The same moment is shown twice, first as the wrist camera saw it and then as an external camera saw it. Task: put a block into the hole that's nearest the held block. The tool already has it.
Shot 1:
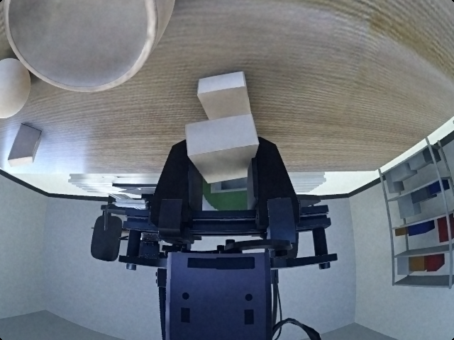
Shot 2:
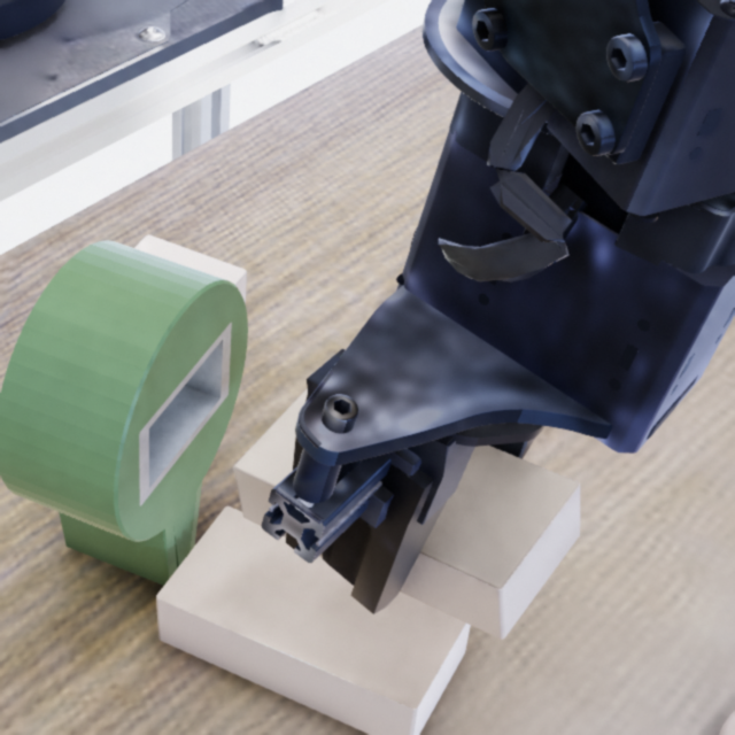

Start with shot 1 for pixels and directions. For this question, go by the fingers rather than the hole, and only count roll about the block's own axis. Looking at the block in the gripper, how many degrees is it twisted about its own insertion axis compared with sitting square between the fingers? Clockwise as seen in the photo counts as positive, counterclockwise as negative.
-8°

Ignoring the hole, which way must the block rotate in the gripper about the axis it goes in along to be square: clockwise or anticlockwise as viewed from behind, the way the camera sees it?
clockwise

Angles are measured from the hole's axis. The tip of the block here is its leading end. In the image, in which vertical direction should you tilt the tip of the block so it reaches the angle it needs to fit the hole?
Down

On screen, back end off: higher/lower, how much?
Lower, 7°

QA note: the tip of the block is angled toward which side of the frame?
Left

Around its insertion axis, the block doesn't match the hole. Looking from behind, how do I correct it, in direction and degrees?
Clockwise by 7°

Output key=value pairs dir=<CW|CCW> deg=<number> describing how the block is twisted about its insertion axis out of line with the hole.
dir=CCW deg=7
